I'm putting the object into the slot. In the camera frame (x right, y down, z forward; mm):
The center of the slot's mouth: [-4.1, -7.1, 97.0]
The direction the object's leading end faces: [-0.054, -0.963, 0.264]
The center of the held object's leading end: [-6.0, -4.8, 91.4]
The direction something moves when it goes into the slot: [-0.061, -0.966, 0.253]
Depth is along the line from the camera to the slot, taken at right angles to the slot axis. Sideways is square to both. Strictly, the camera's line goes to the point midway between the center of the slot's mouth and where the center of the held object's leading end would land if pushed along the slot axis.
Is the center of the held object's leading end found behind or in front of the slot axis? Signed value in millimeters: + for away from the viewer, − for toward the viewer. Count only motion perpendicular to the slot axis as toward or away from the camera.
-5
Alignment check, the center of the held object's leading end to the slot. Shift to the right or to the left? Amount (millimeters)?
right, 2 mm
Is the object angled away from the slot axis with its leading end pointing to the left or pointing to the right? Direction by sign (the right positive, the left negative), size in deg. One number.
0.4
